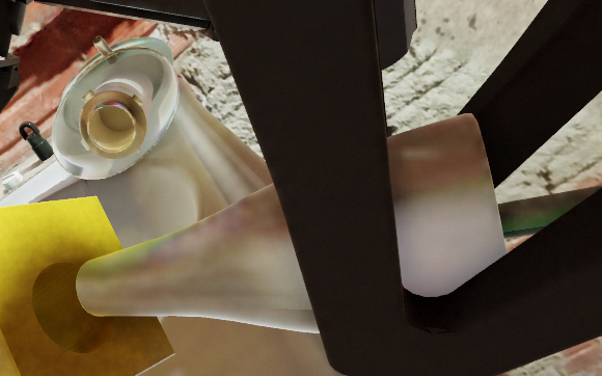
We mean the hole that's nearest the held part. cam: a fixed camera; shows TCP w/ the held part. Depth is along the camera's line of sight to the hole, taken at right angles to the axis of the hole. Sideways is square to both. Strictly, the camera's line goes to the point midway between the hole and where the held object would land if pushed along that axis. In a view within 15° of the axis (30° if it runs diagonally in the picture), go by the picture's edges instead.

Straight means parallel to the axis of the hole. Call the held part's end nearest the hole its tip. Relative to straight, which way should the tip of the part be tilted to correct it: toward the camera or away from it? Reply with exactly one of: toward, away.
away
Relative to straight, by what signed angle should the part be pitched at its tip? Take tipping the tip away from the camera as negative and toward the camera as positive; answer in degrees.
-3°
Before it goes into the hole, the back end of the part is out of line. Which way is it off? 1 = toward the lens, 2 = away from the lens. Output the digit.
2
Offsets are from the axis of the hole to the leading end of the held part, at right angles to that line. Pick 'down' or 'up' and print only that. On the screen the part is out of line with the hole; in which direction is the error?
up
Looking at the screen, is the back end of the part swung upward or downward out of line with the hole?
downward
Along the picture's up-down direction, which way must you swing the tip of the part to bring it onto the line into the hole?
Downward
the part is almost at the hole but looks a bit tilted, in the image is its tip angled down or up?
its tip is angled up.
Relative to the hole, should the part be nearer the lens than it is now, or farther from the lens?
Nearer
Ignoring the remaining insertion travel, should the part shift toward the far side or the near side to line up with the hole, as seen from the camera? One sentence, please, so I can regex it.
It should shift toward the near side.
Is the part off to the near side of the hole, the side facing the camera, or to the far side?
far
